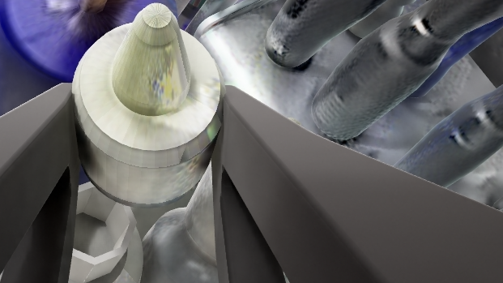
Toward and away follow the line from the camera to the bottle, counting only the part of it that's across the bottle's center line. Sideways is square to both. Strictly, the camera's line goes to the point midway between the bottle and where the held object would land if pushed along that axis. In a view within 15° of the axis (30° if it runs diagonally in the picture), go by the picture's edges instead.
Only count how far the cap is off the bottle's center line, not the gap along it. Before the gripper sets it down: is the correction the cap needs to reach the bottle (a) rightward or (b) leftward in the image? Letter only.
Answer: b

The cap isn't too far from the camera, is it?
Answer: Yes, it is.

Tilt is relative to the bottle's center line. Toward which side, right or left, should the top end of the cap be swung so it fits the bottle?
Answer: right
